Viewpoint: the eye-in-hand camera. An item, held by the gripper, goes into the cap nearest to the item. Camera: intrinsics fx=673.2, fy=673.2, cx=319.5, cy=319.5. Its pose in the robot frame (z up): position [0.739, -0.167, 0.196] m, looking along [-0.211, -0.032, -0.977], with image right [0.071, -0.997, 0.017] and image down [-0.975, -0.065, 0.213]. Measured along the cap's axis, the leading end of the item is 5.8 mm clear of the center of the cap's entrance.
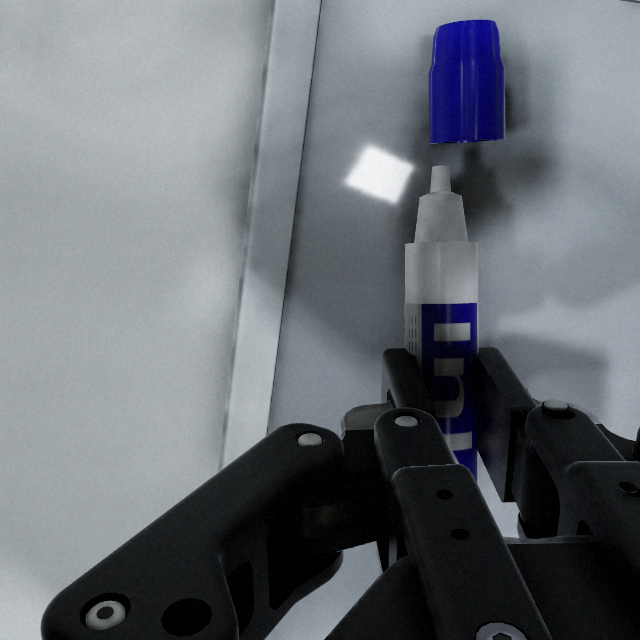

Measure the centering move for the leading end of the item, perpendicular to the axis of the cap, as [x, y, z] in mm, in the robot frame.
[1.0, -7.5, -4.9]
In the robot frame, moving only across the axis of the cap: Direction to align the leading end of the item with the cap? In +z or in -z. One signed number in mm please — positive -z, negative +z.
+4.9
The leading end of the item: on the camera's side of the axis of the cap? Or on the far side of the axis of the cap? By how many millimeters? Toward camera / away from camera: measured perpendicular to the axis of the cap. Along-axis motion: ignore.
Unclear from this view: probably between 15.0 mm to the camera's side and 13.0 mm to the far side. I'd look again from closer, or from another side.
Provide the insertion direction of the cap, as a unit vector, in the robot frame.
[0.99, 0.12, 0.00]
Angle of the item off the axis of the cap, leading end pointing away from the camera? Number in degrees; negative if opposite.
+9
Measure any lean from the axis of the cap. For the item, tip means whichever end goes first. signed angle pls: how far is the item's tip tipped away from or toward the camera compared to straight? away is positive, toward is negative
+9°
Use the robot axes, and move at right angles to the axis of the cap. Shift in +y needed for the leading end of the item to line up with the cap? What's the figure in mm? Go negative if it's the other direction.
-7.5
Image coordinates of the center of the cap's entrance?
(466, 141)
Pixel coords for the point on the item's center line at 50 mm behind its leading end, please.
(440, 372)
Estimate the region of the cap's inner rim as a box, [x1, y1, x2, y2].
[436, 139, 498, 143]
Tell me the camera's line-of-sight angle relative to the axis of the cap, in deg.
88°
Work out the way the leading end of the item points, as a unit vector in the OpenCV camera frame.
[-0.01, -1.00, -0.06]
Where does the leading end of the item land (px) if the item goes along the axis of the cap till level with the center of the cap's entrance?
(440, 142)
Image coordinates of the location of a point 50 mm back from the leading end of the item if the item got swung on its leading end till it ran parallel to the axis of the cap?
(443, 365)
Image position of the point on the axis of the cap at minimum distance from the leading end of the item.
(467, 165)
